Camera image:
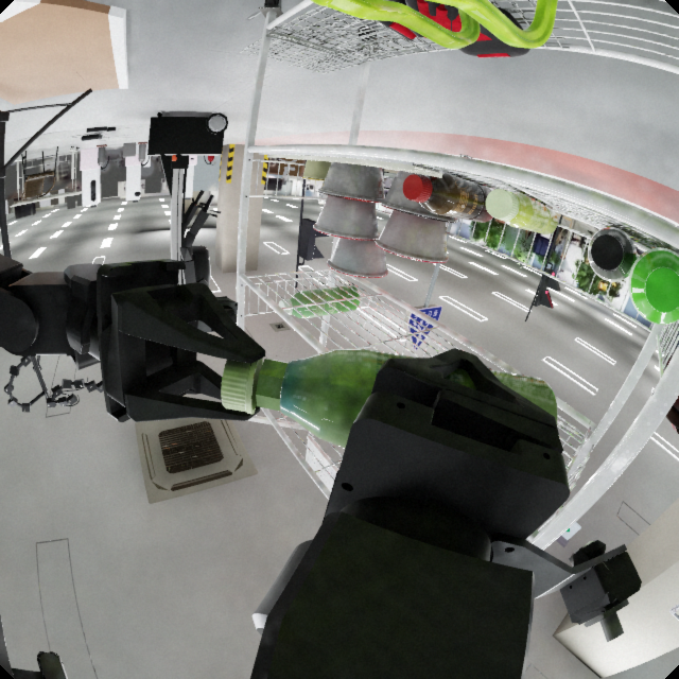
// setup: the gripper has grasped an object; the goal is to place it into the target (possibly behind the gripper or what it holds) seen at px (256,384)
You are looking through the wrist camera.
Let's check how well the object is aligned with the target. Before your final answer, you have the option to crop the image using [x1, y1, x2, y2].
[200, 280, 380, 460]
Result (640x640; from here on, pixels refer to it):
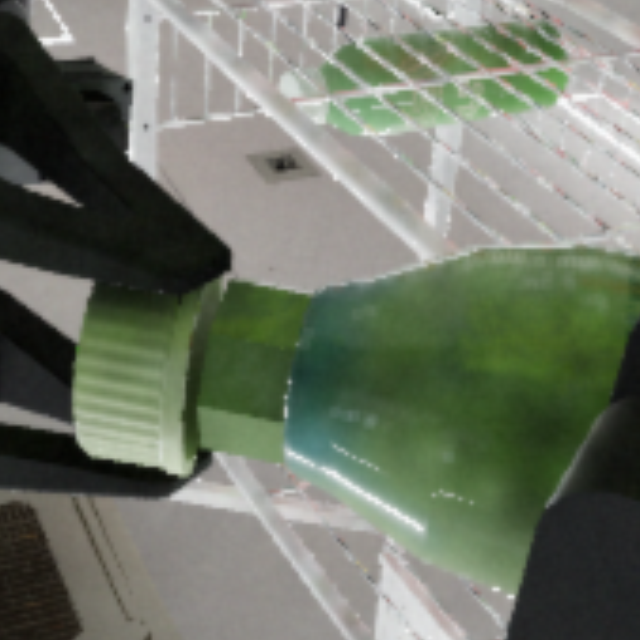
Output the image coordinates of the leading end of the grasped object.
[222, 361]
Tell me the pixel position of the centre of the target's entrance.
[201, 369]
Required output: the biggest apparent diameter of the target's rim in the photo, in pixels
188 px
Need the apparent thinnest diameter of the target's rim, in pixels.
29 px
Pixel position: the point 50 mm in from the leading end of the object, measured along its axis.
[558, 420]
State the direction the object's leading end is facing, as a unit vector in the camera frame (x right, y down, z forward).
[-0.99, -0.17, -0.01]
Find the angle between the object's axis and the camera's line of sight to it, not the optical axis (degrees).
78°
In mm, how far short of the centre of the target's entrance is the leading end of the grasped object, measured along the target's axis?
3.2 mm
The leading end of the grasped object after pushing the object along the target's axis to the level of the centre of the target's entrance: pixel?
[200, 358]
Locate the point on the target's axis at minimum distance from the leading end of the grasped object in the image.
[222, 372]
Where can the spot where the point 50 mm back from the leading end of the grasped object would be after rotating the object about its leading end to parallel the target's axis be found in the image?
[557, 404]
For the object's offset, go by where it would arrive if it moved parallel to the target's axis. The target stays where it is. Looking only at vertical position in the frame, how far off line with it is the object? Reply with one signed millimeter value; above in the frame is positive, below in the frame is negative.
+1.7 mm
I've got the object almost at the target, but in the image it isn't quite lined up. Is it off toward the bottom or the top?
top
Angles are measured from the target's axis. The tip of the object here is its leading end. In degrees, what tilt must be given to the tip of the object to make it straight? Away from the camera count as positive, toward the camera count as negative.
-4°
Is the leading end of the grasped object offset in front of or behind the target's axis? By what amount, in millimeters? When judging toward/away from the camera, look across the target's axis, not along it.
Can't tell exactly from this view: somewhere between 9.0 mm in front and 6.0 mm behind. I'd look again from closer, or from another side.
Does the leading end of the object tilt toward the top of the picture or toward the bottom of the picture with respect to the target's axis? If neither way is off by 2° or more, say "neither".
up
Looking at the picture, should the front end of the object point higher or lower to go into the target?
lower
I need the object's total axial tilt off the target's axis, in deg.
5°
